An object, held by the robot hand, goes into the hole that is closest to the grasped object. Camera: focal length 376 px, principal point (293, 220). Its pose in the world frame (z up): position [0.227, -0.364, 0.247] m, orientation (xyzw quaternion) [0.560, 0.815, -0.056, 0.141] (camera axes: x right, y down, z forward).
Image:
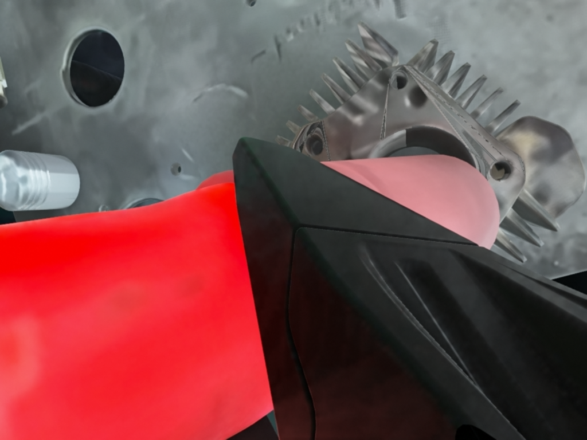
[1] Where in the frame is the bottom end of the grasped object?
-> (433, 215)
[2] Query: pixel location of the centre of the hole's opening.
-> (416, 182)
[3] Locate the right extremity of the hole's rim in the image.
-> (476, 181)
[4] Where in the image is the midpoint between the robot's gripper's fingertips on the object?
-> (218, 252)
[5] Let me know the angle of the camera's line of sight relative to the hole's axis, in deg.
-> 2°
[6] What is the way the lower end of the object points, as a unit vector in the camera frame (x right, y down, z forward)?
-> [0.67, -0.16, 0.73]
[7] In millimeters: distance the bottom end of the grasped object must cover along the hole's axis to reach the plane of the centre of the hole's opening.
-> Unclear when looking along the axis: probably 14 to 33 mm. A side view would settle it.
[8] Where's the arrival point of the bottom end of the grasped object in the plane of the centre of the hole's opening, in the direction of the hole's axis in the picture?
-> (430, 212)
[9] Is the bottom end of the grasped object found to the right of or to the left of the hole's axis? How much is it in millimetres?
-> right, 6.0 mm
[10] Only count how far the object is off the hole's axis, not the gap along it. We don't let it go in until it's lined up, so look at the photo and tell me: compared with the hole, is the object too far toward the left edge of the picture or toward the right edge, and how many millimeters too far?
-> Toward the right edge, 6.0 mm
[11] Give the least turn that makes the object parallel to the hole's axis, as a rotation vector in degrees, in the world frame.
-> [-21, -15, 0]
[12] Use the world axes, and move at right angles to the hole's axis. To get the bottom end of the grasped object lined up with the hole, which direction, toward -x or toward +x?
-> -x
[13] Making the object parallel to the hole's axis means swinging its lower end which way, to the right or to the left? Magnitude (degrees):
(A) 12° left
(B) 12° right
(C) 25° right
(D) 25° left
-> D
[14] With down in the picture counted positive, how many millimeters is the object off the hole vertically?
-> 13.4 mm
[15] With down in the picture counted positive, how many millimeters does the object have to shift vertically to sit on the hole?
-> -13.4 mm
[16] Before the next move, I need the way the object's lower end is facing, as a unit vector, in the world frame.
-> [-0.25, 0.36, -0.90]
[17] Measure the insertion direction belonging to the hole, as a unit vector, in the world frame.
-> [0.00, 0.00, -1.00]
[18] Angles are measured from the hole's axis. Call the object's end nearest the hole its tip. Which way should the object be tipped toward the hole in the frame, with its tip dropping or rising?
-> dropping
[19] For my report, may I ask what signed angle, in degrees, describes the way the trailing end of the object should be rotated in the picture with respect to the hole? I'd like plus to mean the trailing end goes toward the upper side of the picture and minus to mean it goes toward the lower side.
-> +6°
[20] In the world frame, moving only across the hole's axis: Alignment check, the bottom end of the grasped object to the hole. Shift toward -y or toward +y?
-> -y
